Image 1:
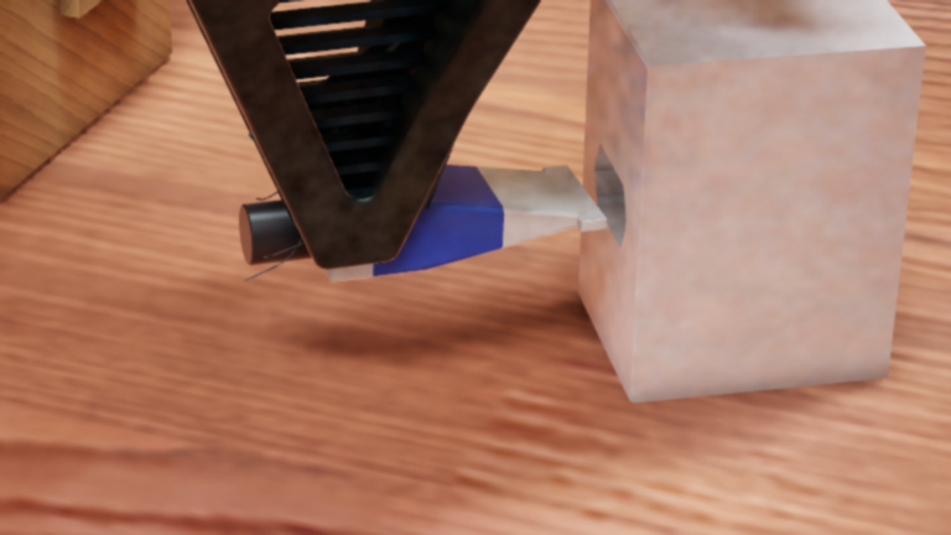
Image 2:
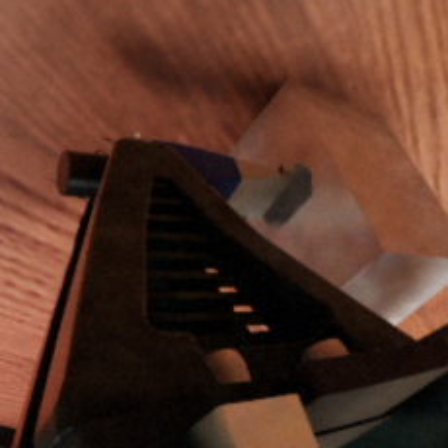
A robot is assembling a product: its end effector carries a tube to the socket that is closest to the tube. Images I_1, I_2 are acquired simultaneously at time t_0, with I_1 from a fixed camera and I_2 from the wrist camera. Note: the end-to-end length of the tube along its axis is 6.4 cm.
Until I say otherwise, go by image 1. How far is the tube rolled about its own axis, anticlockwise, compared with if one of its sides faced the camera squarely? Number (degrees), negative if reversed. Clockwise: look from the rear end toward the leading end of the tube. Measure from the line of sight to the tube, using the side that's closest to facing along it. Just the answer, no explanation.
-29

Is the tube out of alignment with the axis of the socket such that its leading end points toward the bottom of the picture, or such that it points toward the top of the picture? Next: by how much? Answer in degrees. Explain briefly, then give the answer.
Leading end at [586, 196]
50 mm back along its center line: [322, 226]
If it were straight, that would be at [317, 218]
The difference has a component of 8.0 px toward the bottom of the picture
At about 5.59 px/mm, that's 8.0 / 5.59 = 1.4 mm
Its rear end leans asin(1.4 / 50) = 2° that way, so its leading end points toward the top of the picture
=> up, 2 degrees

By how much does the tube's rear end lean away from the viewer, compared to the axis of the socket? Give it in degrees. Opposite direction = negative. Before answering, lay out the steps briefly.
If it were straight, the tube would be seen about 77° from end-on
It's seen about 71° from end-on
Its rear end leans 77 - 71 = 6° toward the viewer, so its leading end points away from the viewer
=> -6
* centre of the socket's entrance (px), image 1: [610, 195]
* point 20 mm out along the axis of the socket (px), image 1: [503, 204]
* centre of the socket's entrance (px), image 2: [286, 197]
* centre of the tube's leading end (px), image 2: [276, 193]
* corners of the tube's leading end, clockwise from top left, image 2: [294, 165], [298, 171], [259, 220], [257, 214]
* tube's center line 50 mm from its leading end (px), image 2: [116, 178]
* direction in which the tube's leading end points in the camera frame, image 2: [0.83, 0.13, 0.55]
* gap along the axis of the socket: 4.3 mm
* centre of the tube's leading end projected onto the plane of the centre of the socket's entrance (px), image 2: [287, 196]
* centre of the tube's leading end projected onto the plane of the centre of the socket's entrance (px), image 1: [609, 194]

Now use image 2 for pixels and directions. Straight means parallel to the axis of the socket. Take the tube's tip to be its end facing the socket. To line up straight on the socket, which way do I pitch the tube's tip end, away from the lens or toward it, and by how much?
Away from the lens, 3°

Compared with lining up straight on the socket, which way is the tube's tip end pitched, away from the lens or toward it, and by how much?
Toward the lens, 3°
